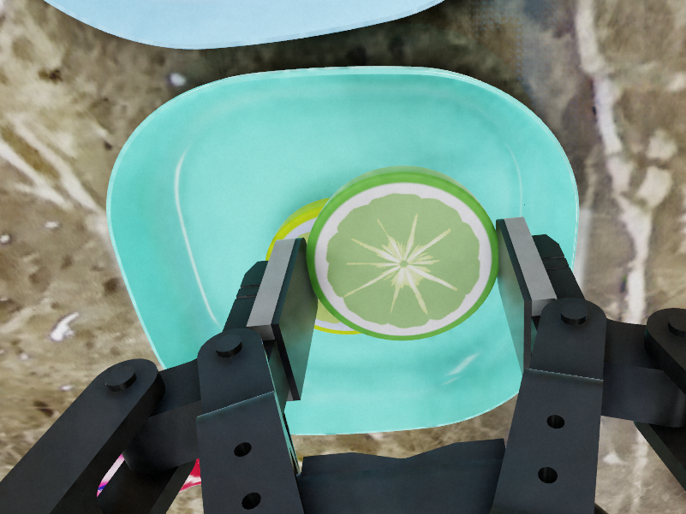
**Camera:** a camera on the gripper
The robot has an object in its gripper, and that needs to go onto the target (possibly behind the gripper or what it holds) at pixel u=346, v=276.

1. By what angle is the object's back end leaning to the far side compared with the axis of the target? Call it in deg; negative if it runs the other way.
-5
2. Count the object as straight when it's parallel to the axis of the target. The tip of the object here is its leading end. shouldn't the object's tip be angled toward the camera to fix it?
yes
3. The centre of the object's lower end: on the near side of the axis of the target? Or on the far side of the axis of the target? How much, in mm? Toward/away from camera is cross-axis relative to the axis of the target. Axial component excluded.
near side, 25.0 mm
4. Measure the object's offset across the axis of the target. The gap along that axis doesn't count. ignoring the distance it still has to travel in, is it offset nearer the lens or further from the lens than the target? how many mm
nearer the lens, 25.0 mm
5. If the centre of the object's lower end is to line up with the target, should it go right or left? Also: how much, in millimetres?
left, 16.5 mm
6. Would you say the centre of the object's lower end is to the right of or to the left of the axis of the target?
right
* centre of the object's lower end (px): (403, 248)
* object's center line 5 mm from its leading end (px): (403, 258)
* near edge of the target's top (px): (345, 206)
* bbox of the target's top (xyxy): [265, 208, 424, 335]
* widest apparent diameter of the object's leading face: 180 px
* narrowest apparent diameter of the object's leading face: 157 px
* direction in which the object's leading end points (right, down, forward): [-0.05, -0.49, 0.87]
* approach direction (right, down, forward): [-0.06, -0.56, 0.82]
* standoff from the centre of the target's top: 20.8 mm
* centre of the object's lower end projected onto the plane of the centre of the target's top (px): (400, 210)
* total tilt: 5°
